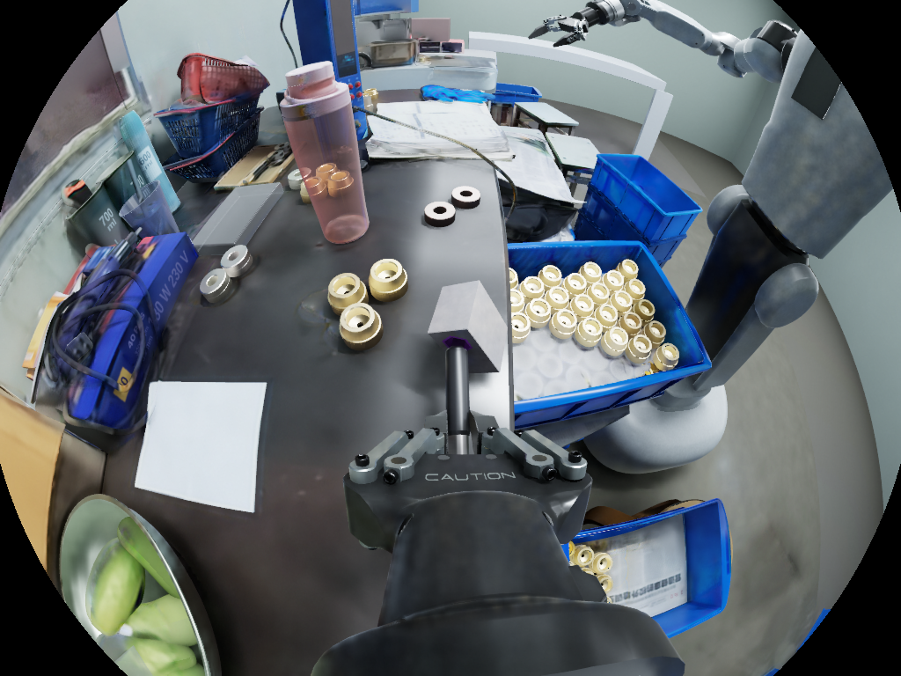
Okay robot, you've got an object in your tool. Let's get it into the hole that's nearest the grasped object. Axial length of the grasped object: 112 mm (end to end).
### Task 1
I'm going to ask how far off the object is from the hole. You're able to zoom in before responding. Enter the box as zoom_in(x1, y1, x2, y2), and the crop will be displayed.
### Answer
zoom_in(420, 290, 550, 420)
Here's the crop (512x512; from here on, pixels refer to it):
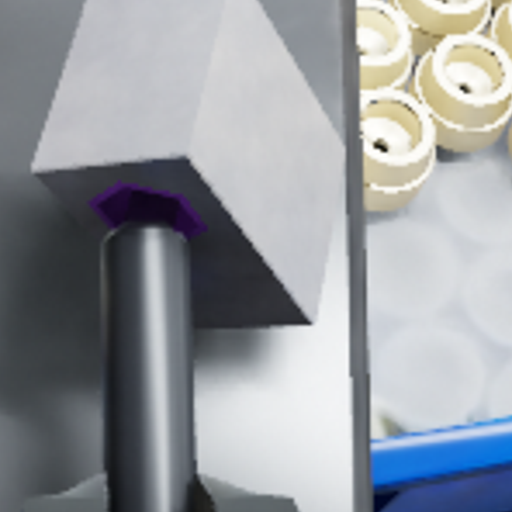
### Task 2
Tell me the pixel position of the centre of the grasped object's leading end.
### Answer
(144, 233)
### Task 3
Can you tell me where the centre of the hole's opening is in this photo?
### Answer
(147, 215)
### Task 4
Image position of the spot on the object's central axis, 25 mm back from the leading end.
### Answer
(147, 356)
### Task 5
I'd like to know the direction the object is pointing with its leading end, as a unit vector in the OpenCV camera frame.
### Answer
[-0.01, -0.90, 0.44]
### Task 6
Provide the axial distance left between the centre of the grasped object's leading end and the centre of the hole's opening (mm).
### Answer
2.7
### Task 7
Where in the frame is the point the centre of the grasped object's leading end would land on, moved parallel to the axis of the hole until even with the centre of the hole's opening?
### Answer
(147, 221)
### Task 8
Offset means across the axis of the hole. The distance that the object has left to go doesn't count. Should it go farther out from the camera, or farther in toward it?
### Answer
Farther in toward the camera, 2.3 mm.
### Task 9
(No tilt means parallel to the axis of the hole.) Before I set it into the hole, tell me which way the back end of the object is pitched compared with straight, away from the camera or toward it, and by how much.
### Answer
Away from the camera by 4°
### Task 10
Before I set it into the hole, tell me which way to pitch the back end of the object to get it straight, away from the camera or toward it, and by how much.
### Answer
Toward the camera by 4°
